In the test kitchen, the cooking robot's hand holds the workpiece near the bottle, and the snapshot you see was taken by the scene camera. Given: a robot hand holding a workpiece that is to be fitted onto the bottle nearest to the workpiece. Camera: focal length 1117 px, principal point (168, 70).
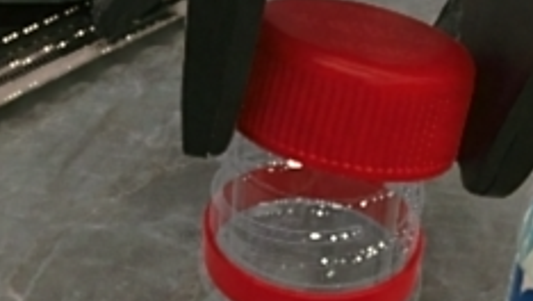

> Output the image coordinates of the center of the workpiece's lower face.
(337, 127)

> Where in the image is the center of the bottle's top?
(320, 148)

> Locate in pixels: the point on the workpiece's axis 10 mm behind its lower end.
(356, 50)

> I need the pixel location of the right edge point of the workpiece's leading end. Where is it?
(455, 154)

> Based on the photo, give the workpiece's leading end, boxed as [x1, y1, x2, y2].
[221, 81, 455, 183]

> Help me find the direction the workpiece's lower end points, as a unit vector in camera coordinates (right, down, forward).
[-0.17, 0.92, 0.35]

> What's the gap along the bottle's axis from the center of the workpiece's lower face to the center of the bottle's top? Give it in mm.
4.1 mm

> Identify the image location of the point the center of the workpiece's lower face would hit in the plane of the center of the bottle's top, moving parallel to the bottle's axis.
(334, 155)

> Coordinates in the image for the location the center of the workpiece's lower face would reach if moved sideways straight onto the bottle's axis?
(323, 120)

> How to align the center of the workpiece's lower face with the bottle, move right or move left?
Left

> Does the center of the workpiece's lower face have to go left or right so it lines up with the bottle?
Left

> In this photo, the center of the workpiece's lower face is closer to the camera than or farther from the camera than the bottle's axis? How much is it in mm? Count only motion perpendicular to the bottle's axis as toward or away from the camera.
1.2 mm closer

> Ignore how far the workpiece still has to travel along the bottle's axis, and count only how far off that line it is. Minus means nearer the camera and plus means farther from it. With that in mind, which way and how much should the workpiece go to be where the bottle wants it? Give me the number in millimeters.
+1.2 mm

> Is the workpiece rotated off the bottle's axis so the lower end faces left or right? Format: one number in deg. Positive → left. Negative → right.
7

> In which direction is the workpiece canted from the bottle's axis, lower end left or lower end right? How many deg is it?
7° left

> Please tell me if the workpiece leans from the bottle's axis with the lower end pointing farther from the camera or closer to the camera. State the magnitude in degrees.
11° closer

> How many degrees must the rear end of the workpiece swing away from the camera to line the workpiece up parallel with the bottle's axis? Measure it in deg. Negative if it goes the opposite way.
-11
